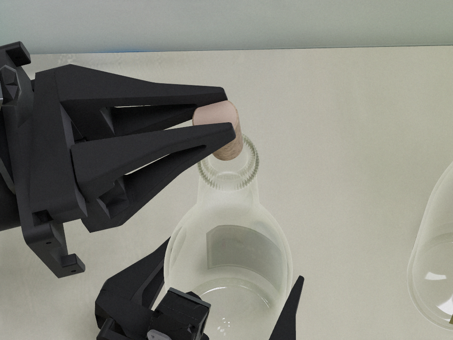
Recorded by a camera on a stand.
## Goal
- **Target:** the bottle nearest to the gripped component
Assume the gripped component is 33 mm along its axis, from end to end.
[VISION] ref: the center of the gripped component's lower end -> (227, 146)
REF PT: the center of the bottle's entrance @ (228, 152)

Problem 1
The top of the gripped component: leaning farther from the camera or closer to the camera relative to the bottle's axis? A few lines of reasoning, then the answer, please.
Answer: Leading end at (227, 146)
30 mm back along its center line: (216, 121)
If it were straight, that would be at (227, 119)
The difference has a component of 1.4 px closer to the camera
At about 1.85 px/mm, that's 1.4 / 1.85 = 0.8 mm
Its top leans asin(0.8 / 30) = 2° that way, so its leading end points farther from the camera
Final answer: closer

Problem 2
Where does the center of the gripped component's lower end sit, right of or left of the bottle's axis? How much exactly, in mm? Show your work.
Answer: Leading end at (227, 146), bottle at (228, 152)
Gap along the axis ≈ 4.6 mm
Pushed straight in, it lands at (227, 150)
Its miss has a component of 1.0 px left
Scale that way ≈ 1.98 px/mm
Offset = 1.0 / 1.98 = 0.5 mm
Final answer: 0.5 mm left

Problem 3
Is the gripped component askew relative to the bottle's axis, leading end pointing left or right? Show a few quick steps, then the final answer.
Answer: Leading end at (227, 146)
30 mm back along its center line: (216, 121)
If it were straight, that would be at (227, 119)
The difference has a component of 10.9 px left
At about 2.07 px/mm, that's 10.9 / 2.07 = 5.3 mm
Its top leans asin(5.3 / 30) = 10° that way, so its leading end points right
Final answer: right

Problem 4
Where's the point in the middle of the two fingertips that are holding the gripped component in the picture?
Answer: (229, 112)

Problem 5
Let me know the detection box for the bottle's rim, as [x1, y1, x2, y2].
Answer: [206, 133, 249, 172]

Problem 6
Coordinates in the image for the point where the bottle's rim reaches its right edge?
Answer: (250, 152)

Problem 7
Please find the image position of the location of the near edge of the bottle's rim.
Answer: (228, 172)

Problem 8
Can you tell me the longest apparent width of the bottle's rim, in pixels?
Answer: 44

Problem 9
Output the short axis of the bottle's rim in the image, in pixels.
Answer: 39

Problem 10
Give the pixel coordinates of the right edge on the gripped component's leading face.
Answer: (243, 144)

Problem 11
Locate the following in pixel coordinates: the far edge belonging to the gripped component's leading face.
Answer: (227, 130)

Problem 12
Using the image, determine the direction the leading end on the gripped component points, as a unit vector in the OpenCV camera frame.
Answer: [0.18, 0.39, 0.91]

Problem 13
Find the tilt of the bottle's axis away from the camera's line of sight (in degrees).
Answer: 25

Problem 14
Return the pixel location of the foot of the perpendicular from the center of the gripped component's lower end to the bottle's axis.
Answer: (228, 148)
